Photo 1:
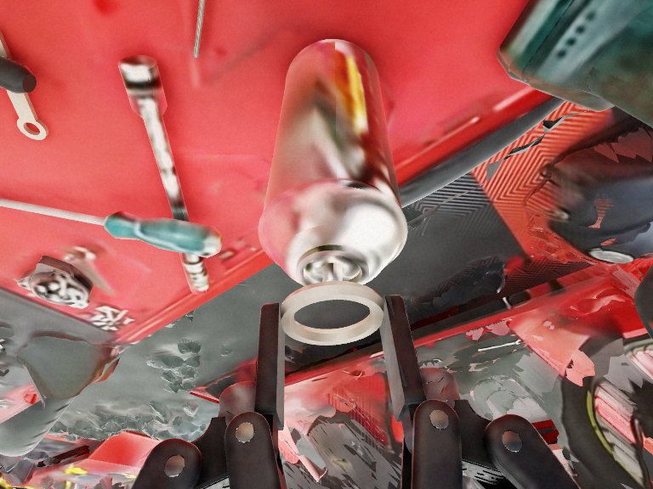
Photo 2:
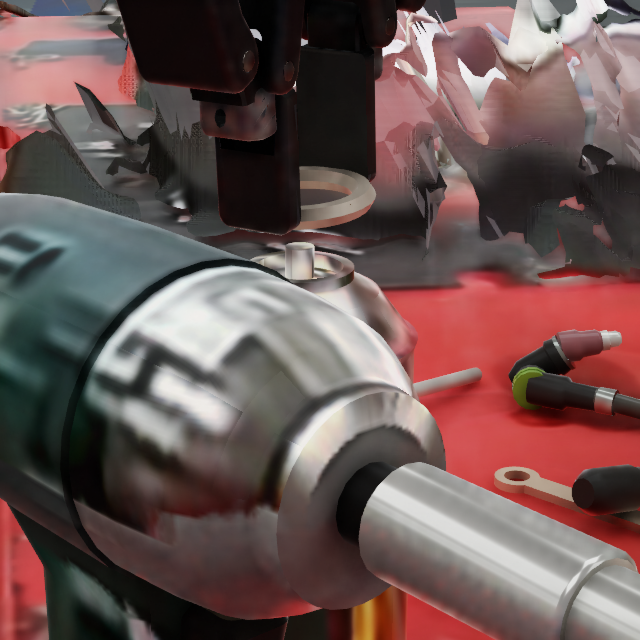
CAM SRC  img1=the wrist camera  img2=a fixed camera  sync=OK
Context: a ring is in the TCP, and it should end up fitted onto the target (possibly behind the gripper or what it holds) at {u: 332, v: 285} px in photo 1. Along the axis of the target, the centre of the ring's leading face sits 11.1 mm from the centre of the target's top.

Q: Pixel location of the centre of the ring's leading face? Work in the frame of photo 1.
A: [331, 309]
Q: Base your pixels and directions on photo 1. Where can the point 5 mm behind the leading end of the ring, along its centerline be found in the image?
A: [332, 321]
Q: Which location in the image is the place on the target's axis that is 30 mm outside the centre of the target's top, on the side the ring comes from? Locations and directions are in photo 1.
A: [332, 356]
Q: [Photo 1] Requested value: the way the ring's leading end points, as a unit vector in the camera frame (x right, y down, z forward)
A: [-0.06, -0.76, 0.65]
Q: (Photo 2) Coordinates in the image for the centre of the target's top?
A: [299, 246]
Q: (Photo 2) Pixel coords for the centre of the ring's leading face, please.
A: [300, 206]
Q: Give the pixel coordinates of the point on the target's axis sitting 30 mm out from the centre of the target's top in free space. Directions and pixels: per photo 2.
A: [300, 138]
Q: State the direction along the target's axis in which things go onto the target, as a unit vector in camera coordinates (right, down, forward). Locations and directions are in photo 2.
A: [-0.01, 0.94, 0.33]
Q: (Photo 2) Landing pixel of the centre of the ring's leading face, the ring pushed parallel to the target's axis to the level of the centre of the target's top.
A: [300, 245]
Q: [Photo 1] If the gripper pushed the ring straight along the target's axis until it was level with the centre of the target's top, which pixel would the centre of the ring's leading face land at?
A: [331, 285]
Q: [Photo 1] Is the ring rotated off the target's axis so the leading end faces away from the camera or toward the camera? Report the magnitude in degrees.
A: Toward, 1.0°
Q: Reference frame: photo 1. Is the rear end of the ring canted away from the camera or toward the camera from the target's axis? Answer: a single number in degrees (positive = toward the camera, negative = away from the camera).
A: -1.0
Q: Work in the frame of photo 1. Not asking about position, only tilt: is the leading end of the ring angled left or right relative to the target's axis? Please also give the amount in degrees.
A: Left, 4.1°
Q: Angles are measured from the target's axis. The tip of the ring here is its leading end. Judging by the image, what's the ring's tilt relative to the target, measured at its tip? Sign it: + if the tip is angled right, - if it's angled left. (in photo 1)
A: -4.1°
